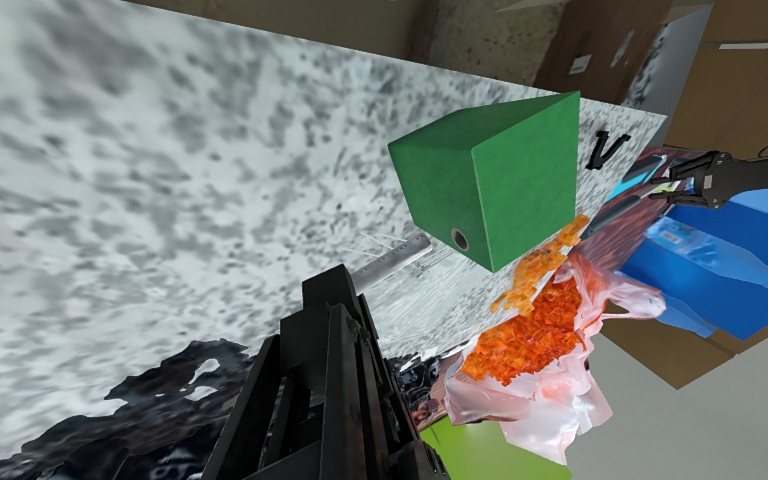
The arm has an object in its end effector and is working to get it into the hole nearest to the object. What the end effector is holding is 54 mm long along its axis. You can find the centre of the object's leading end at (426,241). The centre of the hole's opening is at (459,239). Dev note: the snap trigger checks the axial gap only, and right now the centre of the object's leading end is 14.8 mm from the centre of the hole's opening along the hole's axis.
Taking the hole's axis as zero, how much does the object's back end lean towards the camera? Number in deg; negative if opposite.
0

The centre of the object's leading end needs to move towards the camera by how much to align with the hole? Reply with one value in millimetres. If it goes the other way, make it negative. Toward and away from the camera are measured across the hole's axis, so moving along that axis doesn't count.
-6

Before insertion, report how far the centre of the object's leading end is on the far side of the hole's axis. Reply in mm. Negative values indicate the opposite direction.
-6

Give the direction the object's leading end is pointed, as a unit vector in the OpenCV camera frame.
[0.85, -0.49, 0.19]

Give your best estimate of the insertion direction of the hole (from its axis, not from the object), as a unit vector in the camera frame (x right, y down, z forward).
[0.85, -0.49, 0.18]

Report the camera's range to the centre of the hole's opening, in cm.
10.6 cm

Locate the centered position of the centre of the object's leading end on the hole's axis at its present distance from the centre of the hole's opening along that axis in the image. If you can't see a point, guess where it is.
(430,257)

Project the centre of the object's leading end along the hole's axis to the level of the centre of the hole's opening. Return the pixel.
(456,222)
